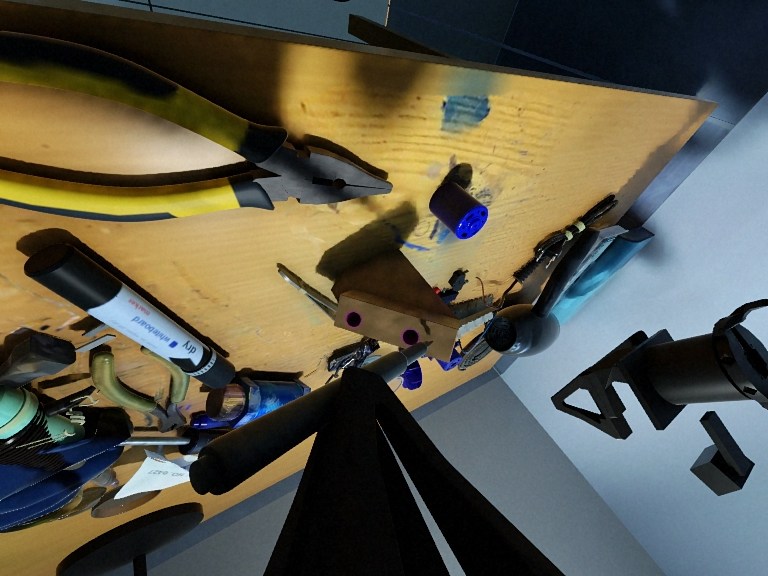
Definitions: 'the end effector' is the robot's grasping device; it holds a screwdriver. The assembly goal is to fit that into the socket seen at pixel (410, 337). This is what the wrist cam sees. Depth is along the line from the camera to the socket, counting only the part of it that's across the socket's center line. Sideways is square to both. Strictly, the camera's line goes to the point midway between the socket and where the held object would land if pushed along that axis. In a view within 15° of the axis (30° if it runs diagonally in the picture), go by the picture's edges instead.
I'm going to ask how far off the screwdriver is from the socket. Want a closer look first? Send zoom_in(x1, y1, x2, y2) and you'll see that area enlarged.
zoom_in(380, 290, 480, 390)
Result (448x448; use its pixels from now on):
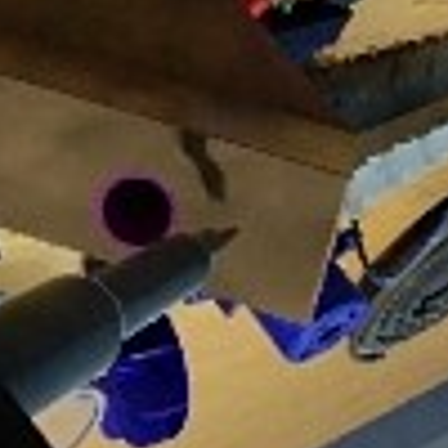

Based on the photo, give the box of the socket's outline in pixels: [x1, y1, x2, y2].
[102, 177, 172, 246]

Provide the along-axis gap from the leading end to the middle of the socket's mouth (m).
0.0021 m

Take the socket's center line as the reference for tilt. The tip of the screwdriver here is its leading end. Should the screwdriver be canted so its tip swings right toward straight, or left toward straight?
Left

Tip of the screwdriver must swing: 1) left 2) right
1

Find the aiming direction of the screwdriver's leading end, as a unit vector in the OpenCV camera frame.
[0.47, -0.03, 0.88]

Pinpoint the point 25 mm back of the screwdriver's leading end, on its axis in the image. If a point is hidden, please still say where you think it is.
(161, 275)

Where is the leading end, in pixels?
(233, 233)

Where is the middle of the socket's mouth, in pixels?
(137, 211)

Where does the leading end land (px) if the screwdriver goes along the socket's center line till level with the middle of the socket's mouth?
(234, 228)
